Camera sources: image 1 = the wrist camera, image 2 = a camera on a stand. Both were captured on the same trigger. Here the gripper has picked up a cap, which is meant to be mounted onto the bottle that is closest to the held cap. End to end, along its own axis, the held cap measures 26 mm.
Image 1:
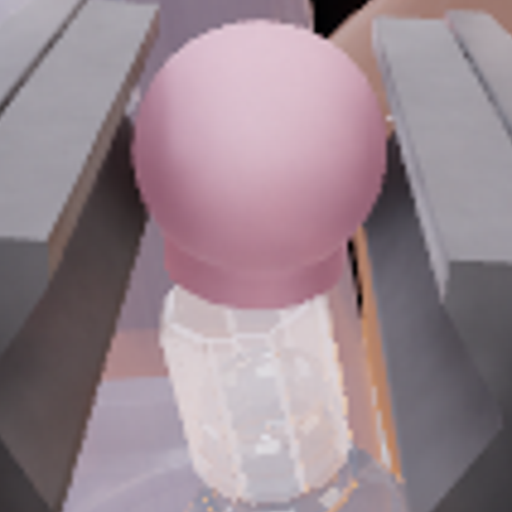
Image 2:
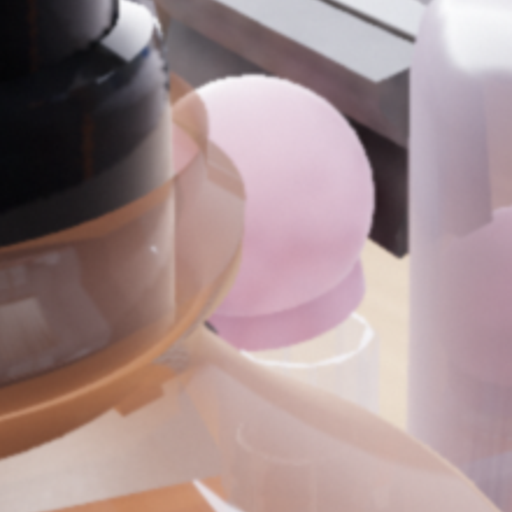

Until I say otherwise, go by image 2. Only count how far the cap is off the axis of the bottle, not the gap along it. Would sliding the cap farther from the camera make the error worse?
No
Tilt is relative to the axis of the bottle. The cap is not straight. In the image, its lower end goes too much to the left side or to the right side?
right
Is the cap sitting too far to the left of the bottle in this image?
Yes
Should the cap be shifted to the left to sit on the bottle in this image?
No
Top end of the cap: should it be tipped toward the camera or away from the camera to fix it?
away
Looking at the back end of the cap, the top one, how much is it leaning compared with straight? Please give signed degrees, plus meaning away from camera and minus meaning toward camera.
-6°
